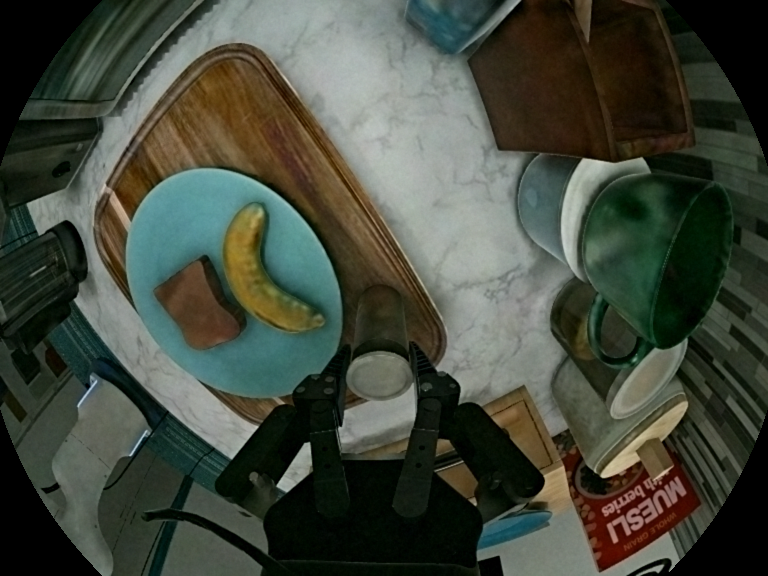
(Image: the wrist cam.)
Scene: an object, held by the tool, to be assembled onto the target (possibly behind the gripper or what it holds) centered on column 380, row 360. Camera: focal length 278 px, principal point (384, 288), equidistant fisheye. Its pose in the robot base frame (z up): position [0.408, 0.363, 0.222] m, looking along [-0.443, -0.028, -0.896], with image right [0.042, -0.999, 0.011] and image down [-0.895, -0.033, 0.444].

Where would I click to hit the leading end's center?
(379, 375)

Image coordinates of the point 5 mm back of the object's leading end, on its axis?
(379, 380)

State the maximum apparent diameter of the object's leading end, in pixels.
66 px

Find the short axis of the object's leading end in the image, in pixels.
45 px

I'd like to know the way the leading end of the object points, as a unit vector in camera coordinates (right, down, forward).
[-0.01, -0.47, 0.88]

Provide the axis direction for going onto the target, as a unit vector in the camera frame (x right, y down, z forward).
[-0.01, -0.44, 0.90]

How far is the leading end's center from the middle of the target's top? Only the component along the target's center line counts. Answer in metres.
0.0133 m

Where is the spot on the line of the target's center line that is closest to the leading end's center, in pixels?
(380, 374)

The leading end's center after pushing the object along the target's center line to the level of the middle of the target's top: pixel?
(379, 361)

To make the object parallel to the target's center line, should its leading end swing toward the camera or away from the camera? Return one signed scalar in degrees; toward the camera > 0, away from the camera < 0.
-2

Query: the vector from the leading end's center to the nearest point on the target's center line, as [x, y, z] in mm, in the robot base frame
[0.5, -0.5, 0.0]

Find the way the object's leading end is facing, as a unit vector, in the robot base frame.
[0.03, 0.00, -1.00]

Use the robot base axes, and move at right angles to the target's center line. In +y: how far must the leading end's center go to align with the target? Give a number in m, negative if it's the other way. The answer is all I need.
-0.0005

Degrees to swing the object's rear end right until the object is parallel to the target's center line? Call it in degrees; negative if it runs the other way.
0
